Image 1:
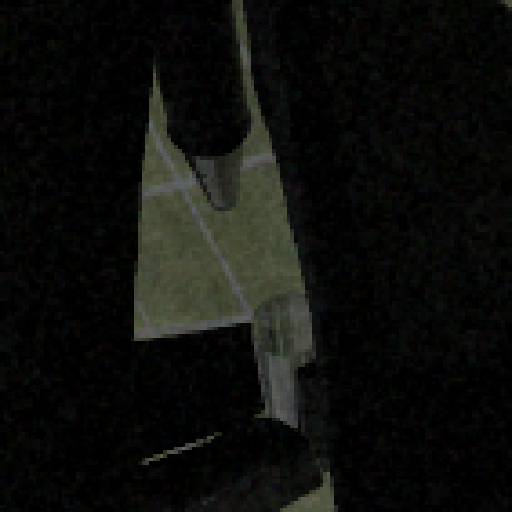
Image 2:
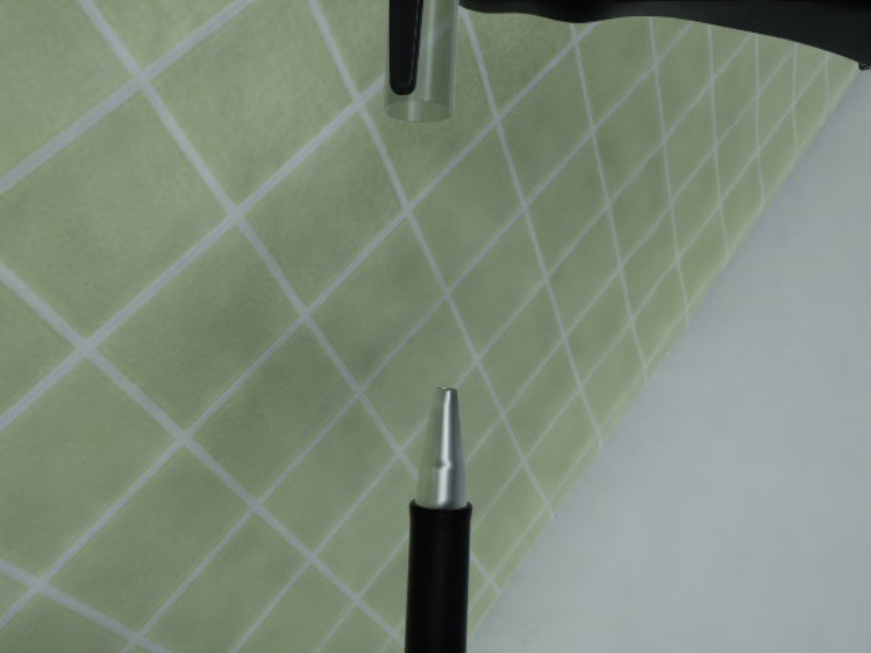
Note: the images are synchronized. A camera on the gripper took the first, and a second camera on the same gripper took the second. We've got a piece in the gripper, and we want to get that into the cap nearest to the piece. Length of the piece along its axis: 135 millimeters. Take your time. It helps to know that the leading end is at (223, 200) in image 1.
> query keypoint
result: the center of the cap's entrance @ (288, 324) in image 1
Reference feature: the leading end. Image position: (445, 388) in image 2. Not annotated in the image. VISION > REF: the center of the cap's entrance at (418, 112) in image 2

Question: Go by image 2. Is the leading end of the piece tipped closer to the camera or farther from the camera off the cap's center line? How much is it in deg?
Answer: 0 degrees

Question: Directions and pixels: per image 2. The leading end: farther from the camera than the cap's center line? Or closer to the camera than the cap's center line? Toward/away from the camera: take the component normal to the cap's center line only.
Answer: Closer

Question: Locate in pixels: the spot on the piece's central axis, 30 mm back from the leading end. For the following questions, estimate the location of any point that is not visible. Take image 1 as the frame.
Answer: (193, 36)

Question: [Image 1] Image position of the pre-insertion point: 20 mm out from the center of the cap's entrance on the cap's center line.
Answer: (280, 253)

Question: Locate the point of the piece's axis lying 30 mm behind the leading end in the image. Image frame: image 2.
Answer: (436, 613)

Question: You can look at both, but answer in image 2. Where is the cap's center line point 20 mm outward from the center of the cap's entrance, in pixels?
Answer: (411, 257)

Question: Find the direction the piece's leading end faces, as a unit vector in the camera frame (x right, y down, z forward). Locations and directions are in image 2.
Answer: [0.04, -1.00, 0.02]

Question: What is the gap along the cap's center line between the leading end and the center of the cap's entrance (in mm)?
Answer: 38 mm

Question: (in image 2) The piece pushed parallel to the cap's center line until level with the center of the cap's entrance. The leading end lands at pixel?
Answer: (458, 109)

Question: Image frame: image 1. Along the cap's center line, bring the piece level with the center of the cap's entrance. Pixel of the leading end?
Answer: (248, 342)
